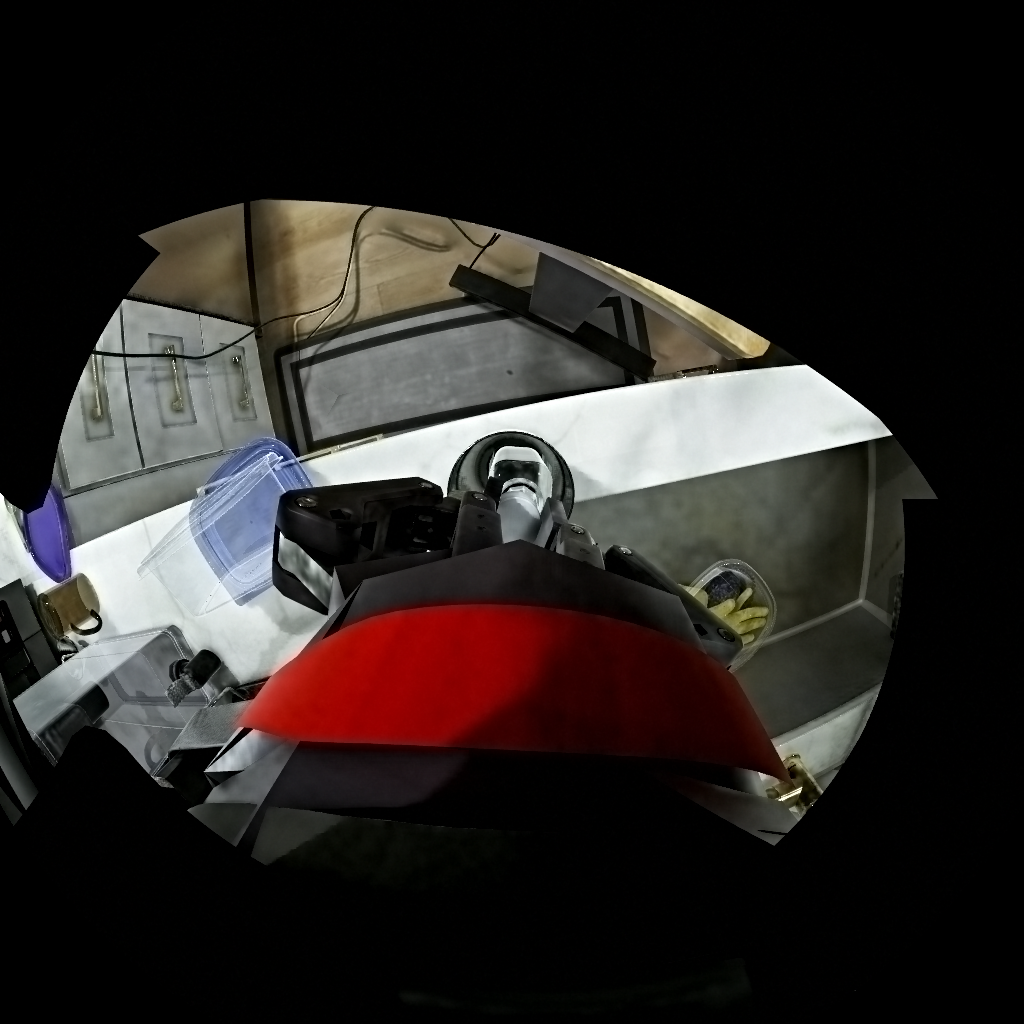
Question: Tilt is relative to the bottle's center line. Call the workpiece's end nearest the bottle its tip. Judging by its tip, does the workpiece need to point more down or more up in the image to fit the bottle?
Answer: up

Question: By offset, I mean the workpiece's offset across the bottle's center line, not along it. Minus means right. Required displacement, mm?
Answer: -3 mm

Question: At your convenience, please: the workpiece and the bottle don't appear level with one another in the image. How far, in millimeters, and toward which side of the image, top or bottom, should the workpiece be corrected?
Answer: Toward the top, 2 mm

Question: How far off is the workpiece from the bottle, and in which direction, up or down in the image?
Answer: 2 mm down

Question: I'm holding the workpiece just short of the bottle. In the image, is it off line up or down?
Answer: down
